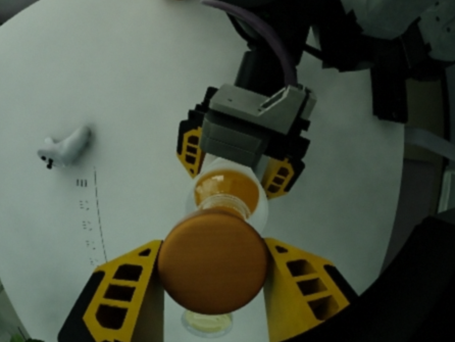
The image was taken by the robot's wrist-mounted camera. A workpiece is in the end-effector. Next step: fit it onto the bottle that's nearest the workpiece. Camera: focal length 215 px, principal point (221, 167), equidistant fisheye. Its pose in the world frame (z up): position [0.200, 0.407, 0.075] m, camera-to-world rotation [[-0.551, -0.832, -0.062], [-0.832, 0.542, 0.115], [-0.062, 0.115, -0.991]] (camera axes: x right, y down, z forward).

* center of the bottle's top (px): (221, 231)
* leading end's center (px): (211, 252)
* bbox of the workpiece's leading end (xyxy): [165, 208, 255, 292]
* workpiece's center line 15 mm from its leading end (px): (212, 261)
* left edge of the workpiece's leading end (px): (166, 244)
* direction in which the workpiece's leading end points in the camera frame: [-0.10, 0.10, 0.99]
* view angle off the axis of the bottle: 24°
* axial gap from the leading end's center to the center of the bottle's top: 10.6 mm
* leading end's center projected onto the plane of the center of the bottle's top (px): (213, 244)
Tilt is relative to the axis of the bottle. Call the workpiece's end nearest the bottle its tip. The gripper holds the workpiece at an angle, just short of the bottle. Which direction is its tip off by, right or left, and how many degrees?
Left, 7 degrees
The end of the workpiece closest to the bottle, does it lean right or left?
It leans left.
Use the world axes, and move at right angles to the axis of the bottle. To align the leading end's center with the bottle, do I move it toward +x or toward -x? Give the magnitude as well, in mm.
4.5 mm +x
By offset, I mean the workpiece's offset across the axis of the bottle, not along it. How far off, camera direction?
9.2 mm too far from the camera.
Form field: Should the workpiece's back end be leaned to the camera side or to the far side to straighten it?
The back end should be leaned 14° to the far side.
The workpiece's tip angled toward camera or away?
away
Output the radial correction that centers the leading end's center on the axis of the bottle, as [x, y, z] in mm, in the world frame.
[4.5, -8.7, 0.0]
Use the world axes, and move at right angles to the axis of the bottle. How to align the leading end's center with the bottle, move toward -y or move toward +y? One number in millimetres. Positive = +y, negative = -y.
-8.7
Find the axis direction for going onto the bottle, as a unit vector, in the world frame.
[0.00, 0.00, -1.00]
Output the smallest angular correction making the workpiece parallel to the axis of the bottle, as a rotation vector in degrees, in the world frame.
[-15, -5, 0]
